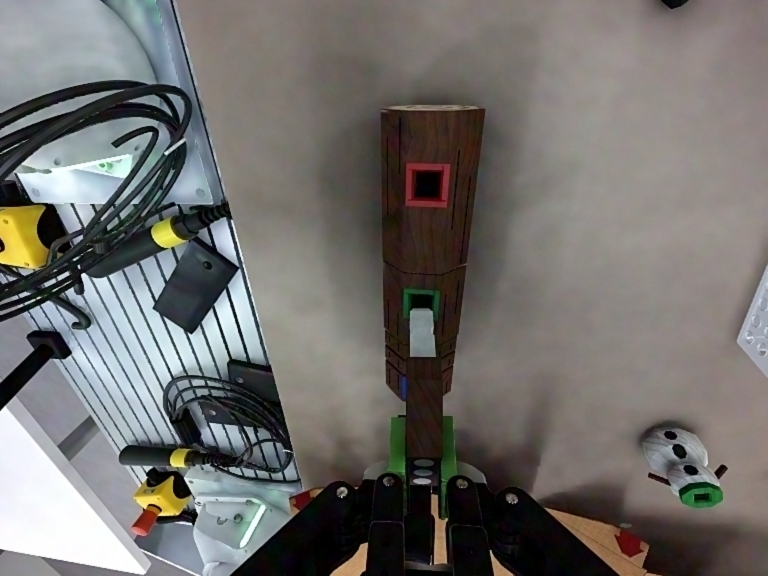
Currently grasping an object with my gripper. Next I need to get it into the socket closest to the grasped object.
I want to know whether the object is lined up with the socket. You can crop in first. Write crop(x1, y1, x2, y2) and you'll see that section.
crop(340, 250, 480, 390)
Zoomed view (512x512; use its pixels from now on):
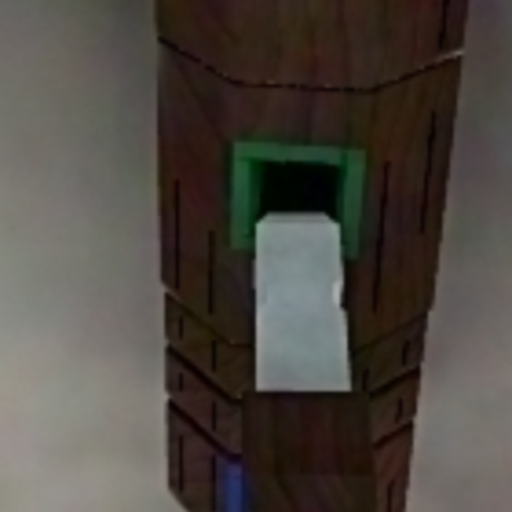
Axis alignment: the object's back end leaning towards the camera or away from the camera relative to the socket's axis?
Away
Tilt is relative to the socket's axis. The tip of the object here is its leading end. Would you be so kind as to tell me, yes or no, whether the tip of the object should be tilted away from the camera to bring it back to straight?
Yes
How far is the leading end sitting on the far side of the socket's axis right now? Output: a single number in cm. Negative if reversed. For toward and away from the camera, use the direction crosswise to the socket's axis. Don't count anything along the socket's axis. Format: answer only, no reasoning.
-0.46
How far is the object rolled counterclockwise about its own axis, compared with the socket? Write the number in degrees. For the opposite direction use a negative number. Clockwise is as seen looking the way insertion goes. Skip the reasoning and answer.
0.6
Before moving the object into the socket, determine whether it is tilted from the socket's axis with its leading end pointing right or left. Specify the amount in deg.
6.2 deg left
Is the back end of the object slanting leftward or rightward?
It slants rightward.
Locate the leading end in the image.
(295, 232)
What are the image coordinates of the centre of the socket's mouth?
(296, 201)
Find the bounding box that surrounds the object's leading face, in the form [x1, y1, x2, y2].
[261, 209, 330, 253]
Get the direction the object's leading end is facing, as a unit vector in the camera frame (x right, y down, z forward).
[0.05, -0.71, 0.71]
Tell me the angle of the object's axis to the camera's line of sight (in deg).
49.2
